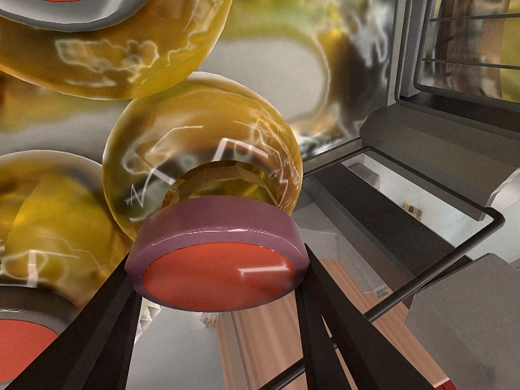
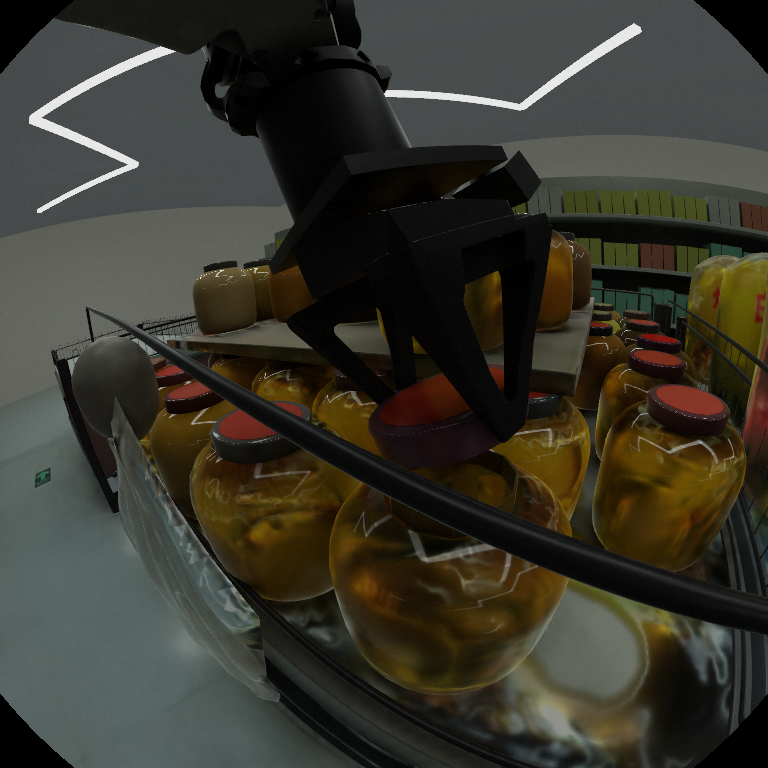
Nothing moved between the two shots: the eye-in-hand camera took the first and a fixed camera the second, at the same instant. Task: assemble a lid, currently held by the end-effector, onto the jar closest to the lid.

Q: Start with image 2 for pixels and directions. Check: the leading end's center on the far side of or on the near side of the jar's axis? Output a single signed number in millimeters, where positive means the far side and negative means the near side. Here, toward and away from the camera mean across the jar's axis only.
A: 8

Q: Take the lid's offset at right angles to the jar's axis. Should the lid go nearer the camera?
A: Yes

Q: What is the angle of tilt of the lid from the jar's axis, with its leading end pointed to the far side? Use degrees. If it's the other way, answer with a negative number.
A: -1
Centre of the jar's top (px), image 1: (226, 225)
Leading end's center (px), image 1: (223, 251)
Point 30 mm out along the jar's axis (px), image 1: (240, 268)
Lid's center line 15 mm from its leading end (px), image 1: (222, 283)
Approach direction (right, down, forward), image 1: [-0.32, -0.55, 0.77]
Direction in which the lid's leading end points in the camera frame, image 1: [-0.10, -0.70, 0.70]
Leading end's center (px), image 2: (451, 422)
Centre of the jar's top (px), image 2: (452, 474)
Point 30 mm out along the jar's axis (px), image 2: (452, 415)
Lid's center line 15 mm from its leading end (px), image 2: (442, 393)
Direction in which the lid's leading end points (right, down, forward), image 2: [0.34, 0.91, 0.23]
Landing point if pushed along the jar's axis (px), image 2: (451, 464)
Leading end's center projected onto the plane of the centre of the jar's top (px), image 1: (214, 219)
